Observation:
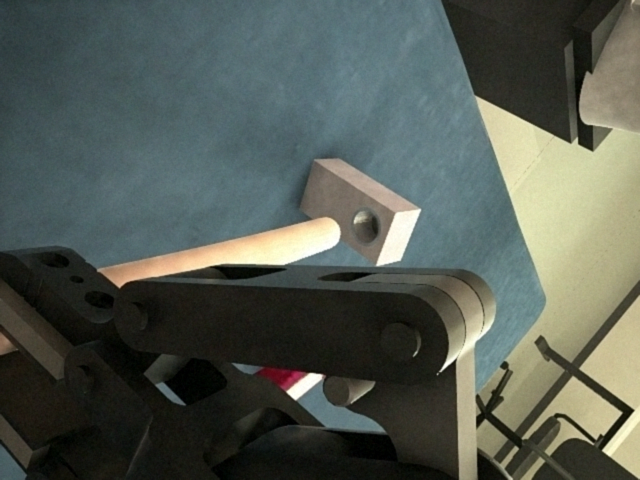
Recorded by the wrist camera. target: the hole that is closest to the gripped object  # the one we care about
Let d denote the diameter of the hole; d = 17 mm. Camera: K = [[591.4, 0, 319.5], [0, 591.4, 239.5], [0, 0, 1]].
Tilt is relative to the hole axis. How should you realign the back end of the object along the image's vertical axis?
Tilt it up
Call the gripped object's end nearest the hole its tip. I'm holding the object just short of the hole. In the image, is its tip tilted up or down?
Up
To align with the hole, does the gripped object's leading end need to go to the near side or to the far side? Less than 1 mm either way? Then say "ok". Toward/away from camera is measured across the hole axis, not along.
far side
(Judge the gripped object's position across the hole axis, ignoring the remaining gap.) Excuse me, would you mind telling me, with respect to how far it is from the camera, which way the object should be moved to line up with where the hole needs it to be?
Farther from the camera
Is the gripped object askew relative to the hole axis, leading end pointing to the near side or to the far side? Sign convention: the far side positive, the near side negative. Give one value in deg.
17
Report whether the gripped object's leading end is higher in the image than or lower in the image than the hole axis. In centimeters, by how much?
0.0 cm
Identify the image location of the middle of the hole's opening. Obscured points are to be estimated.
(365, 226)
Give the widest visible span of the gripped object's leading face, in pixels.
29 px
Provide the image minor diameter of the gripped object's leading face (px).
26 px
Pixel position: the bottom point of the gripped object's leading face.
(331, 246)
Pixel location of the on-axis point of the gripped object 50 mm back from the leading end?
(271, 246)
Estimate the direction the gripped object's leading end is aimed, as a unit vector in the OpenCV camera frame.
[0.47, -0.13, 0.87]
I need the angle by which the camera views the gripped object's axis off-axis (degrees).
28°
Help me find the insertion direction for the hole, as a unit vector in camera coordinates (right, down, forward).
[0.70, -0.12, 0.70]
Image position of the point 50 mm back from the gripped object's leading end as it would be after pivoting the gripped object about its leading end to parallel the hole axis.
(244, 245)
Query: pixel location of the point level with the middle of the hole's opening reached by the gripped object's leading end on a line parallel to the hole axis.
(372, 224)
